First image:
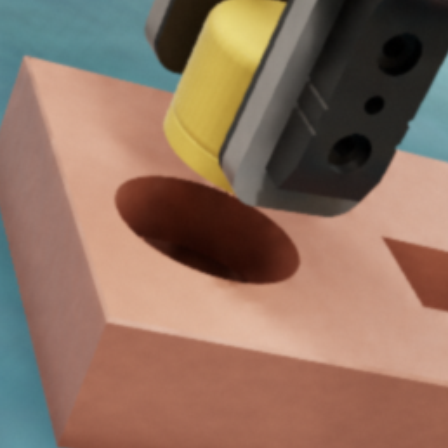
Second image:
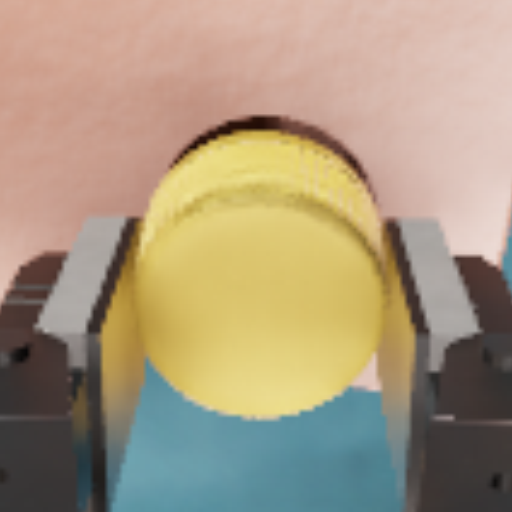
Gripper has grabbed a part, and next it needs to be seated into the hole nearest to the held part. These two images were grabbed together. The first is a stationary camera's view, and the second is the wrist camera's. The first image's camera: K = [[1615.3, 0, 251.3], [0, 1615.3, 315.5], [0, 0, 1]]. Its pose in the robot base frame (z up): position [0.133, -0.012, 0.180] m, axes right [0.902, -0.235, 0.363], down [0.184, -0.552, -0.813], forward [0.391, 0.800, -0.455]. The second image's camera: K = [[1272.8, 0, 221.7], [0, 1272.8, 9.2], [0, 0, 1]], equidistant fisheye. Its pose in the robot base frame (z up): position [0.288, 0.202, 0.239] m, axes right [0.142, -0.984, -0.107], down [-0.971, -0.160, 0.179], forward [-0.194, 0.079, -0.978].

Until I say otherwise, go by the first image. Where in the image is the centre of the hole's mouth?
(208, 228)

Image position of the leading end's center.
(255, 154)

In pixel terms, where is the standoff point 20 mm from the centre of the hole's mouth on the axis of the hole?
(253, 119)

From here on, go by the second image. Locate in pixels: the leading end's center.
(261, 244)

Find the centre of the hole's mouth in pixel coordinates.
(267, 224)

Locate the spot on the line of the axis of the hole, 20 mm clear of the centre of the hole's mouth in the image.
(255, 278)

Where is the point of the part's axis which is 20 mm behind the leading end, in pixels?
(260, 310)

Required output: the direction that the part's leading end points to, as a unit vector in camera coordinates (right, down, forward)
[0.04, -0.21, 0.98]

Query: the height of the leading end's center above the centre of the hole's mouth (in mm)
14.4 mm

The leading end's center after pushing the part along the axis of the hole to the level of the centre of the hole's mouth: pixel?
(269, 207)

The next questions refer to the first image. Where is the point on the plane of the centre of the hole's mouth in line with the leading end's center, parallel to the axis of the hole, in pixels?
(222, 231)

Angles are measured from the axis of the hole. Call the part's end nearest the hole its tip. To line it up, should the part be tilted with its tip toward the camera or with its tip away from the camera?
Tilt it 4° with its tip toward the camera.

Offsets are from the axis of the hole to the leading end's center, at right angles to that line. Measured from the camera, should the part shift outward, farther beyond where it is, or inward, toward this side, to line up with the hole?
Inward

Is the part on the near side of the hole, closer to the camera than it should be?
No
